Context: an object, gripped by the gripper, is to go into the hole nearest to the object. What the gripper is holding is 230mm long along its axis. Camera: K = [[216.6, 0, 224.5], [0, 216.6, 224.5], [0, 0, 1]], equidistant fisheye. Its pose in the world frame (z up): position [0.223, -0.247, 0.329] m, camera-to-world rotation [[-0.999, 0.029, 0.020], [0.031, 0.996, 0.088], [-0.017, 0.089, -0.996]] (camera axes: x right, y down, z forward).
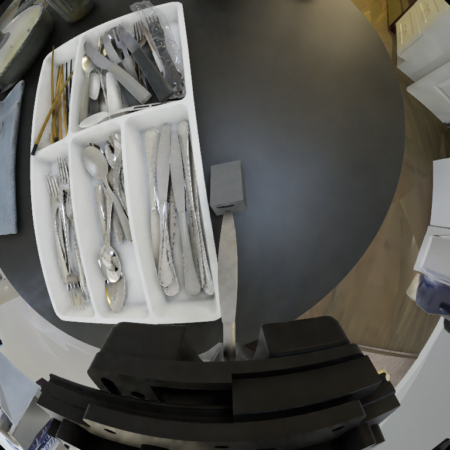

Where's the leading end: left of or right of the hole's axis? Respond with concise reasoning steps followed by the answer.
Leading end at (227, 210), hole at (225, 206)
Gap along the axis ≈ 2.3 mm
Pushed straight in, it lands at (227, 208)
Its miss has a component of 1.9 px right
Scale that way ≈ 0.97 px/mm
Offset = 1.9 / 0.97 = 2.0 mm
Answer: Right

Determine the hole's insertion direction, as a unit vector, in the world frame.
[0.00, -0.84, -0.54]

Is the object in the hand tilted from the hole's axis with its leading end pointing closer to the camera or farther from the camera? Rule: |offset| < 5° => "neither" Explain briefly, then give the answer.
If it were straight, the object would be seen about 59° from end-on
It's seen about 50° from end-on
Its back end leans 59 - 50 = 9° closer to the camera, so its leading end points farther from the camera
Answer: Farther
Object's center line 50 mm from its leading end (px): (228, 253)
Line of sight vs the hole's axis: 58°
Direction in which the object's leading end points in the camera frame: [-0.01, -0.81, 0.58]
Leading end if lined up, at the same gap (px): (225, 208)
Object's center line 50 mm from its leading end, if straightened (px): (228, 256)
